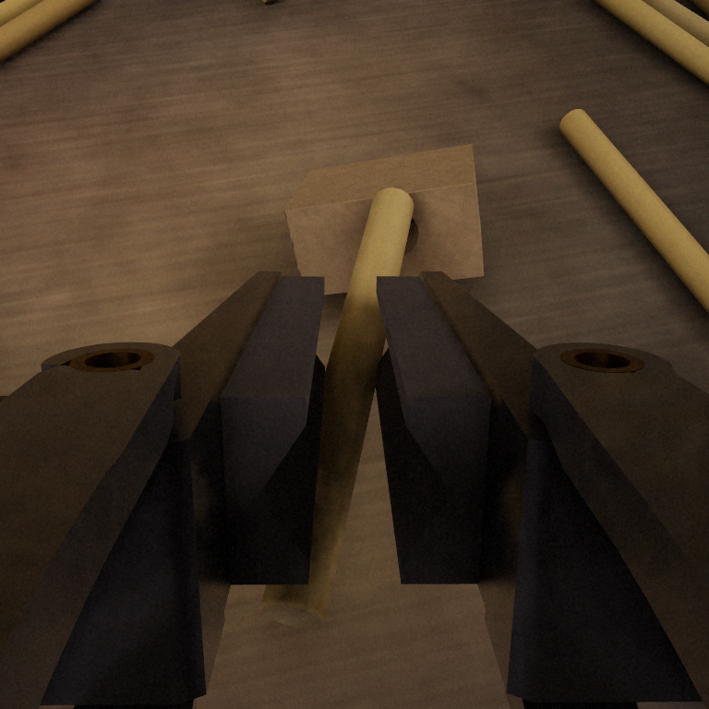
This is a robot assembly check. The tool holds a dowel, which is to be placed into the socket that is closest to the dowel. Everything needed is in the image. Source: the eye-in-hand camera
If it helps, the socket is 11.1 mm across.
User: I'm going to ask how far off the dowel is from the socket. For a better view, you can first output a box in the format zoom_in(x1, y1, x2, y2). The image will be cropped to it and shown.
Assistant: zoom_in(250, 100, 510, 360)
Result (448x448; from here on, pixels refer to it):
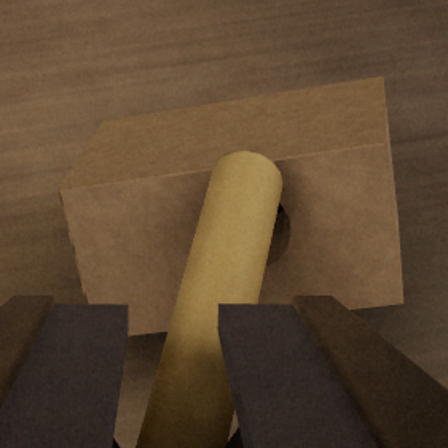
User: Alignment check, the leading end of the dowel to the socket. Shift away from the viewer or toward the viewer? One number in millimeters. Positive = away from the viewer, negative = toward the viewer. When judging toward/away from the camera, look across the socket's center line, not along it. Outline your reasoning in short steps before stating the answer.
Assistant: Leading end at [247, 179], socket at [249, 231]
Gap along the axis ≈ 2.6 mm
Pushed straight in, it lands at [249, 172]
Its miss has a component of 56.9 px toward the viewer
Scale that way ≈ 7.16 px/mm
Offset = 56.9 / 7.16 = 7.9 mm
Answer: 7.9
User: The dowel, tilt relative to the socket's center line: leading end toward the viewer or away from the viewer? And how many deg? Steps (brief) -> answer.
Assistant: If it were straight, the dowel would be seen about 19° from end-on
It's seen about 38° from end-on
Its rear end leans 38 - 19 = 19° away from the viewer, so its leading end points toward the viewer
Answer: Toward, 19 deg
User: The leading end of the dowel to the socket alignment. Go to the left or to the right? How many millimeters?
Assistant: Right, 1.9 mm
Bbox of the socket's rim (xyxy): [208, 191, 290, 269]
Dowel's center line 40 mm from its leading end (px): [191, 405]
